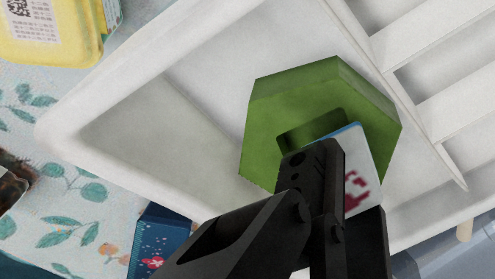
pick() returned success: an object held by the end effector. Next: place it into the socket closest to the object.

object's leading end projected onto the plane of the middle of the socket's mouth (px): (336, 159)
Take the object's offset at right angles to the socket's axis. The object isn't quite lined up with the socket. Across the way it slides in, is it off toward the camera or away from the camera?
away
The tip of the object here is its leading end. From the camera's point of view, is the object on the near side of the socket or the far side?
The far side.
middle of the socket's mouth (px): (319, 152)
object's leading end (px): (337, 161)
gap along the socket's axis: 1.4 mm
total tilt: 1 degree
